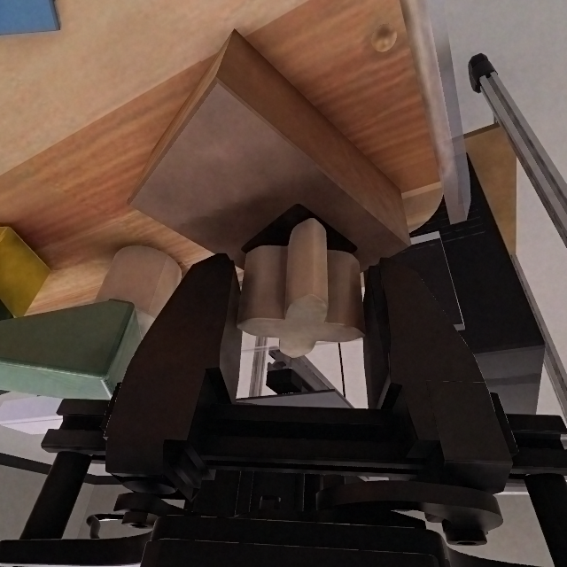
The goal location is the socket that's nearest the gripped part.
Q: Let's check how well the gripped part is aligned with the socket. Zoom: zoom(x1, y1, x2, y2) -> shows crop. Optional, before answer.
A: zoom(200, 160, 410, 370)
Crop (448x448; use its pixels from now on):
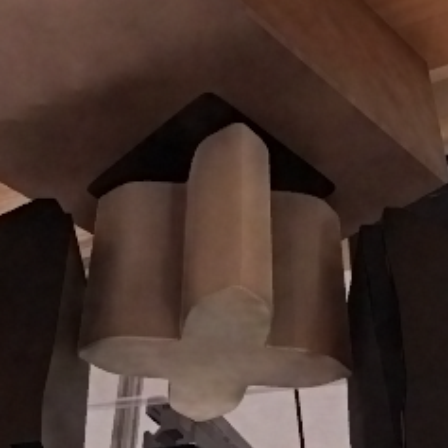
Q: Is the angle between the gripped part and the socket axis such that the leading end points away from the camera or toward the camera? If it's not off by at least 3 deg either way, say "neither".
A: neither
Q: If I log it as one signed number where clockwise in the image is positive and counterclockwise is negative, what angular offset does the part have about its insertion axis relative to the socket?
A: 8°
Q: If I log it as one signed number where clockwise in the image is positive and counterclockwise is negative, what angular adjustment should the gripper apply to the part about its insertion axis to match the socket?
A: -8°
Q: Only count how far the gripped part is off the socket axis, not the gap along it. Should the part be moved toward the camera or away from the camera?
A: toward the camera
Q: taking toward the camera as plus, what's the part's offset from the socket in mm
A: -1.5 mm
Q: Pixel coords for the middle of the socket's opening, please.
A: (209, 189)
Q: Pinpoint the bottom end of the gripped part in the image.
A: (219, 208)
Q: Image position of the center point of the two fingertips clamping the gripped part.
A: (217, 267)
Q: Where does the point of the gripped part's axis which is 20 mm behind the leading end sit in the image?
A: (216, 332)
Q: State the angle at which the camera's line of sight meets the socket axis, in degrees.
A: 48 deg
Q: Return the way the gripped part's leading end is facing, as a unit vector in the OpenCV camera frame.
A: [0.05, -0.81, 0.58]
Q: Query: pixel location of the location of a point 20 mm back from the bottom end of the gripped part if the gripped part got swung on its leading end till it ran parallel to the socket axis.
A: (213, 331)
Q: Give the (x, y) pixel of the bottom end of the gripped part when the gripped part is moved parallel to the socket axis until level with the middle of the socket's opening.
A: (219, 196)
